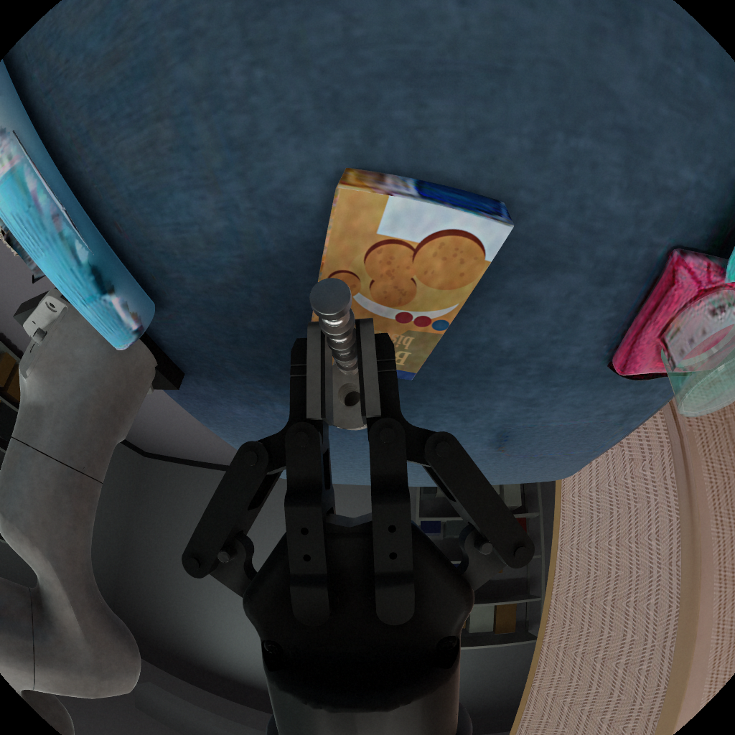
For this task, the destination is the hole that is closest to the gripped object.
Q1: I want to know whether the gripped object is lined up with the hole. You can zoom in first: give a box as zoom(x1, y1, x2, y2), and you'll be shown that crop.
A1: zoom(300, 330, 400, 430)
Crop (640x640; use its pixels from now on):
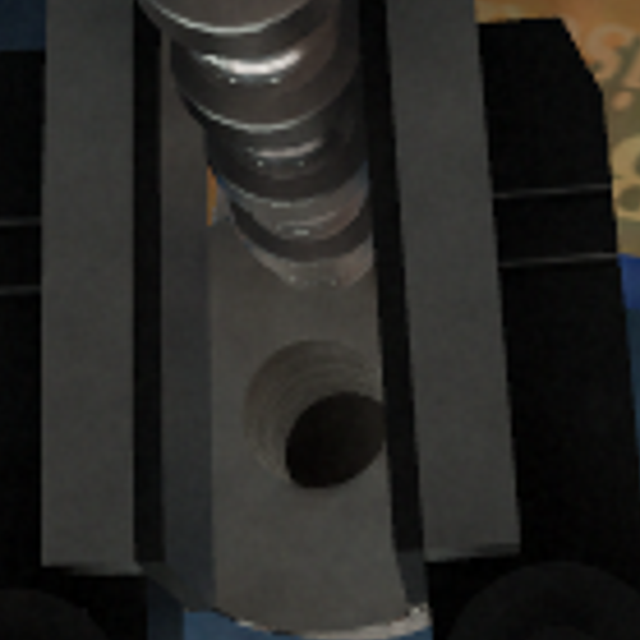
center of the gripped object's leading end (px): (323, 242)
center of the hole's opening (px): (316, 413)
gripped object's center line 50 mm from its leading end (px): (261, 25)
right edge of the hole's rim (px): (391, 413)
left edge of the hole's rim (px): (241, 413)
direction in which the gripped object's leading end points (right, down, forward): [0.02, 0.25, 0.97]
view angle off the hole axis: 8.4°
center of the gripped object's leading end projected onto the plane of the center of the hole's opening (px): (344, 290)
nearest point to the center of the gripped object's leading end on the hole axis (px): (291, 380)
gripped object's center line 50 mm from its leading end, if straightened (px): (249, 71)
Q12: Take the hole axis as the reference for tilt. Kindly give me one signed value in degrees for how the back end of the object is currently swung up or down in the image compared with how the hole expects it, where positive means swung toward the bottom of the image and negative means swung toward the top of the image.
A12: -3.1°
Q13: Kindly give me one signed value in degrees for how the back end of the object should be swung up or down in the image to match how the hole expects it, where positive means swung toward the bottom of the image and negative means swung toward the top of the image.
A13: +3.1°
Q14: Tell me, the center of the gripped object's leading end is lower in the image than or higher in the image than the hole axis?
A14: higher
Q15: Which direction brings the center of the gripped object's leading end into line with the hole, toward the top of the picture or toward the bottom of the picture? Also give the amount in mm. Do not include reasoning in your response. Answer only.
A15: down, 11.2 mm
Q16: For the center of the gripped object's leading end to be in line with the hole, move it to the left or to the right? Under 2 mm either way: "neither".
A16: left
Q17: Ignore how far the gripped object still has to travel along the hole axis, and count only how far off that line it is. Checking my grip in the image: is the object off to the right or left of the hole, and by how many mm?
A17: Right, 2.5 mm
